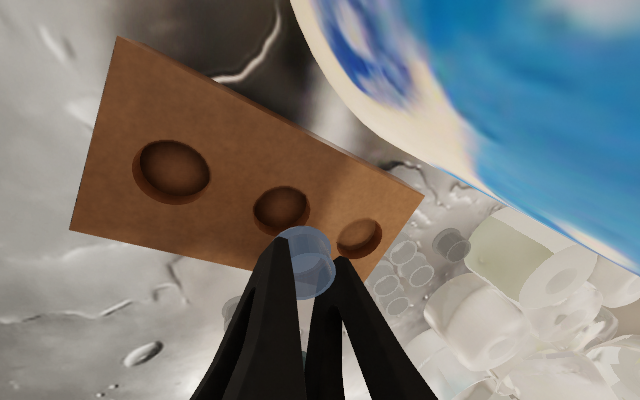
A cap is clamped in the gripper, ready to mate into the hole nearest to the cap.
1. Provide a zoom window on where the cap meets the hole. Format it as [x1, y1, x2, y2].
[210, 150, 360, 300]
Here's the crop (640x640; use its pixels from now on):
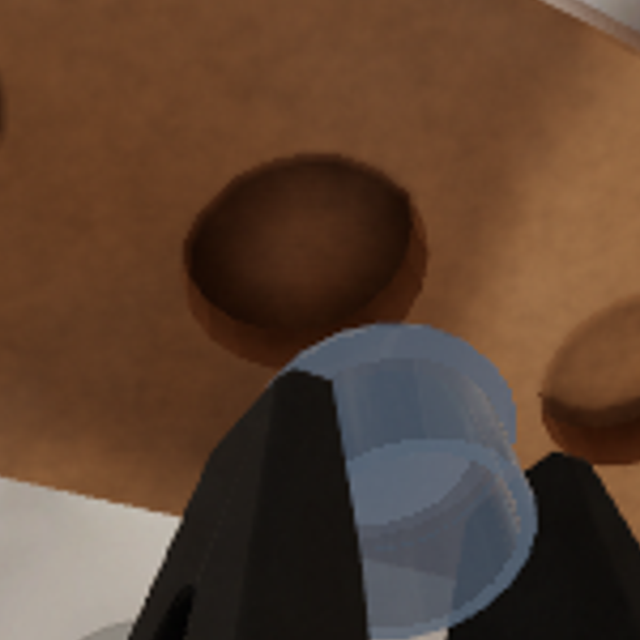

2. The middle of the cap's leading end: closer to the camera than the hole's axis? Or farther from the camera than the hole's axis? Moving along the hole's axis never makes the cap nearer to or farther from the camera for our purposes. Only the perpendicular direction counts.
farther
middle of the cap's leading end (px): (380,434)
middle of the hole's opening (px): (308,266)
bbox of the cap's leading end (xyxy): [240, 317, 512, 540]
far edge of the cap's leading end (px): (409,532)
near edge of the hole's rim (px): (275,158)
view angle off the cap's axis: 39°
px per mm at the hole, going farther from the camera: 8.5
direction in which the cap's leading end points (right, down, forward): [-0.25, -0.44, 0.87]
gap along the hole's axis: 24.9 mm
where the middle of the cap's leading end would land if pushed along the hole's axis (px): (334,287)
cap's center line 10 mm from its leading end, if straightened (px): (406,516)
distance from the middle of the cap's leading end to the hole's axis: 3.7 mm
